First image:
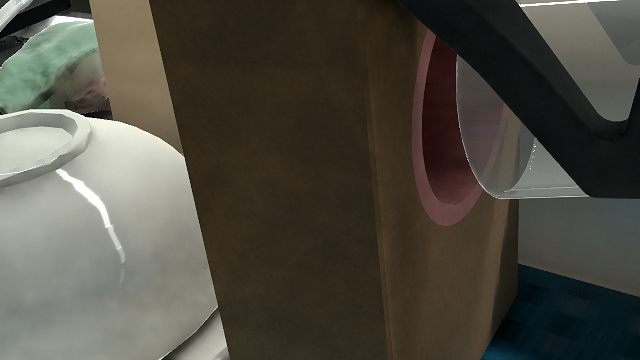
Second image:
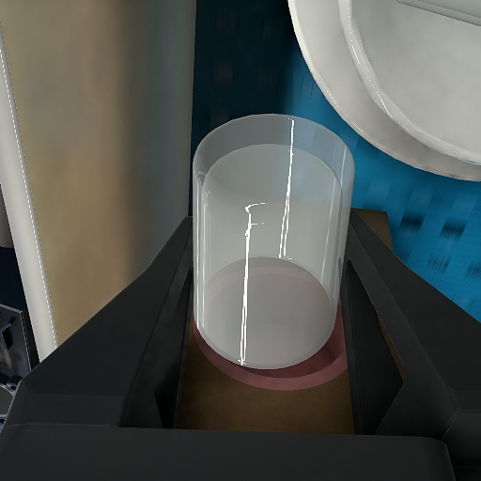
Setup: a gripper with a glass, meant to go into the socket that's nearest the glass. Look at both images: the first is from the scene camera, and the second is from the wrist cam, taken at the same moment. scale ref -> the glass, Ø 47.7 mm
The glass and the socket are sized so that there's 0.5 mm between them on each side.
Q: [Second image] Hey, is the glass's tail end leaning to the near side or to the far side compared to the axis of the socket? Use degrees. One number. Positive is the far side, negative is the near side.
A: -9.9
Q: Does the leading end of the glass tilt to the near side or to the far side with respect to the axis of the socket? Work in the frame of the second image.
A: far side
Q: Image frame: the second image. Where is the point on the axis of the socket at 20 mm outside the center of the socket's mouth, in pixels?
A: x=281, y=275
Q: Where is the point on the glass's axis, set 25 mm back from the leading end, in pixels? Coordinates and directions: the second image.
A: x=267, y=257
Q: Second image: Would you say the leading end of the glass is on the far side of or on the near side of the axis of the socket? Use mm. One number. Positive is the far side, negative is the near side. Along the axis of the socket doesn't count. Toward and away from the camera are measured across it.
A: 0.2
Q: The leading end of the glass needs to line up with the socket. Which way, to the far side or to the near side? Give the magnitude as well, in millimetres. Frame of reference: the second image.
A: 0.2 mm to the near side
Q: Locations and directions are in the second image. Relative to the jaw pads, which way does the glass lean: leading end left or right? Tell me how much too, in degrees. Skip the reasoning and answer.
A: 0.8° right
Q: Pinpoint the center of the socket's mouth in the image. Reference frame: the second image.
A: x=277, y=319
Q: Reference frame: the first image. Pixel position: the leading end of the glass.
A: x=501, y=88
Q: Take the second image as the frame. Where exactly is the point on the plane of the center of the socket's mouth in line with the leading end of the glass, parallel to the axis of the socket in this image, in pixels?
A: x=263, y=317
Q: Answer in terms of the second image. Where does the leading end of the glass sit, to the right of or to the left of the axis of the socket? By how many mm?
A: 4.7 mm left
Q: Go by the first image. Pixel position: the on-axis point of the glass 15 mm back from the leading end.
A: x=572, y=84
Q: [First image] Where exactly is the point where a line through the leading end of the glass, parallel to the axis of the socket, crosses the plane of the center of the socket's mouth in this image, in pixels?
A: x=477, y=85
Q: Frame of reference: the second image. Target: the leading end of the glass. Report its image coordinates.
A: x=264, y=306
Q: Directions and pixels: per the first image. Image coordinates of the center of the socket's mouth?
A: x=469, y=93
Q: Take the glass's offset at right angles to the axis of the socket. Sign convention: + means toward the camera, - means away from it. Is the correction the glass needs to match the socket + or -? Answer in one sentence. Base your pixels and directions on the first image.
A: The correction is +.
